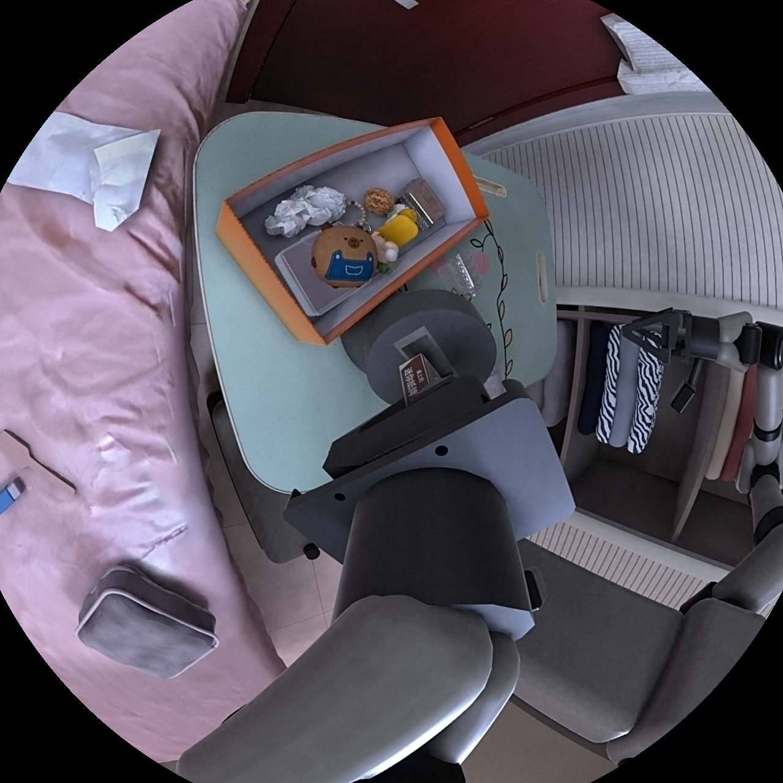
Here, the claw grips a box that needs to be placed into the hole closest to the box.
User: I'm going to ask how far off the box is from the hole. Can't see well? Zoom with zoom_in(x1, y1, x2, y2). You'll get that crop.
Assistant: zoom_in(370, 300, 500, 430)
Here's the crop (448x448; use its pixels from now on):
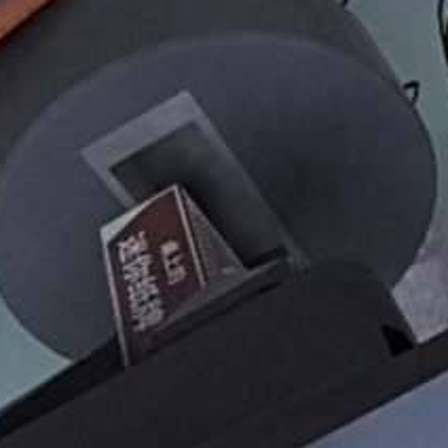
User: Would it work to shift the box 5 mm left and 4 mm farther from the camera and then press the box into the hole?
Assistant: Not yet. That move goes the wrong way. Move the box 5 mm right and 4 mm farther from the camera. Then push it straight in.
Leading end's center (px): (211, 294)
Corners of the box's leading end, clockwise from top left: (97, 228), (178, 181), (308, 351), (238, 387)
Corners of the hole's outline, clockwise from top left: (107, 168), (193, 119), (314, 289), (239, 327)
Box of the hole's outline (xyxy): [107, 119, 314, 327]
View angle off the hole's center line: 43°
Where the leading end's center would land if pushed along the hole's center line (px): (193, 225)
